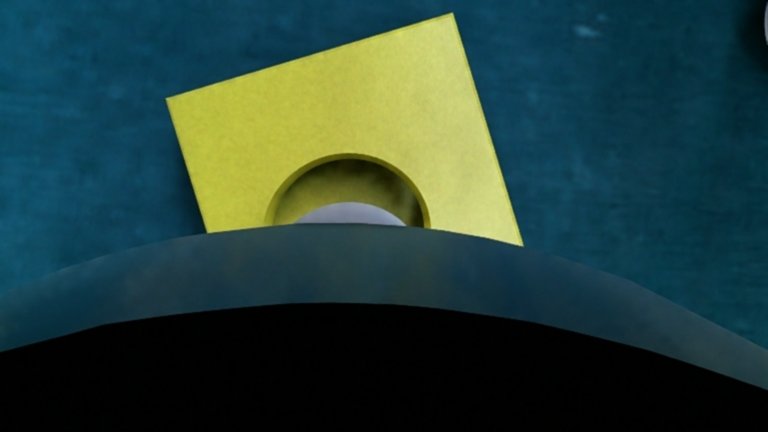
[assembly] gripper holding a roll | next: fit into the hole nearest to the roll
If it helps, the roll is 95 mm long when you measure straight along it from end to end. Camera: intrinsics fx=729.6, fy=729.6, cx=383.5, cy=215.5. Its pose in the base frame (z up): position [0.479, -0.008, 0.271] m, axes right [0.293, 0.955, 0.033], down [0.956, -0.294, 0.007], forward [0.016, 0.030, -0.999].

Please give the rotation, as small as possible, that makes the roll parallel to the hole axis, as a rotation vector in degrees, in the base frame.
[-1, -5, 0]

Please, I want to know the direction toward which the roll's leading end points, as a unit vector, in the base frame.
[-0.10, 0.02, -1.00]

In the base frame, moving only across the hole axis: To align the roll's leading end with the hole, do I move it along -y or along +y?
+y

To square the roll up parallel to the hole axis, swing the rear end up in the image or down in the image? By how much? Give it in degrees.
Hard to tell from this view: somewhere between 20° up and 22° down. A closer look or another angle would help.

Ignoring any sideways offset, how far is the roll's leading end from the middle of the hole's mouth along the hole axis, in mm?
Hard to tell when looking along the axis: roughly 0 to 20 mm. A look from the side would help.
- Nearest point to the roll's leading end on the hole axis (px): [346, 234]

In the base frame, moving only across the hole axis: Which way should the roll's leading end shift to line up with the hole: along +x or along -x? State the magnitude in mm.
12.3 mm -x
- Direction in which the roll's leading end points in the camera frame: [-0.05, -0.10, 0.99]
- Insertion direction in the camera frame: [-0.03, -0.01, 1.00]

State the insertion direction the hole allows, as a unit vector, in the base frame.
[0.00, 0.00, -1.00]
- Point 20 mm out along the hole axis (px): [345, 236]

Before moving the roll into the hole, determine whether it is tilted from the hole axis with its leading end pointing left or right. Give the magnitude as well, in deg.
Hard to tell from this view: probably between 36° left and 7° right. I'd look again from closer, or from another side.
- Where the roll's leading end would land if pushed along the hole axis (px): [347, 275]
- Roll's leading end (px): [347, 277]

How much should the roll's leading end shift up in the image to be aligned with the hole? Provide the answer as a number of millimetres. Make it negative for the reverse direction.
12.8

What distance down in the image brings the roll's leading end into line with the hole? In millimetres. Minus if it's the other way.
-12.8
